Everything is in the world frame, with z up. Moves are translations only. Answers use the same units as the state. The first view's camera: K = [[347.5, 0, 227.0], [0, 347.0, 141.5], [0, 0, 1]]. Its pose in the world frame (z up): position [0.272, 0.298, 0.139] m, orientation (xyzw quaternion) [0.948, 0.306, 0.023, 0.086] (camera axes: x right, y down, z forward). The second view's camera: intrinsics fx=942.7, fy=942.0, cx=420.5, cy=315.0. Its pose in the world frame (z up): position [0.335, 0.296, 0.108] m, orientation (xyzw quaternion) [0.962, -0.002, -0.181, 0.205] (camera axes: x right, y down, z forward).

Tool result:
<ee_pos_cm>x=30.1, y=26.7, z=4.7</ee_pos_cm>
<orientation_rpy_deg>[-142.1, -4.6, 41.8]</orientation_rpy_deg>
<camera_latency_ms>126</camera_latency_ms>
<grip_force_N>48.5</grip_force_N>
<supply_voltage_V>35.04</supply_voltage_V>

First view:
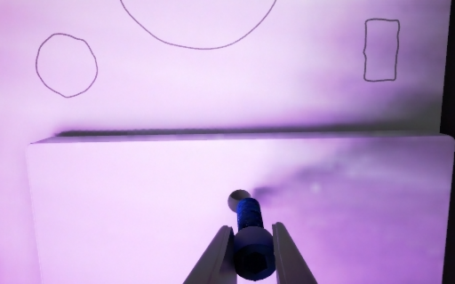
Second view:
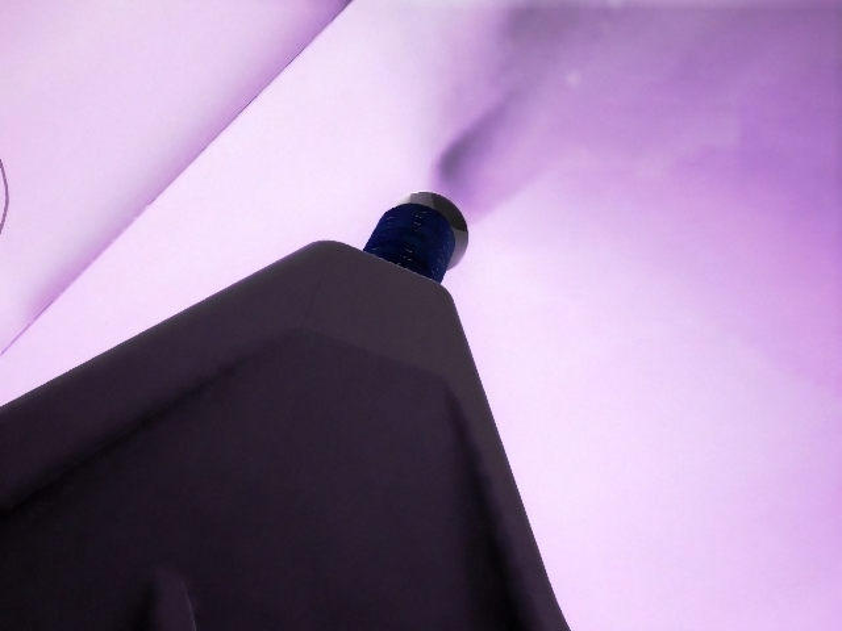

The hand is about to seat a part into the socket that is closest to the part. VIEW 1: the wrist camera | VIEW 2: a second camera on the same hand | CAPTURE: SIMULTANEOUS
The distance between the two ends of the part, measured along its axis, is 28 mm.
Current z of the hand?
4.7
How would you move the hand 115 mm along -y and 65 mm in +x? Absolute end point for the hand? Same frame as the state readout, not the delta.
x=36.6, y=15.2, z=4.7
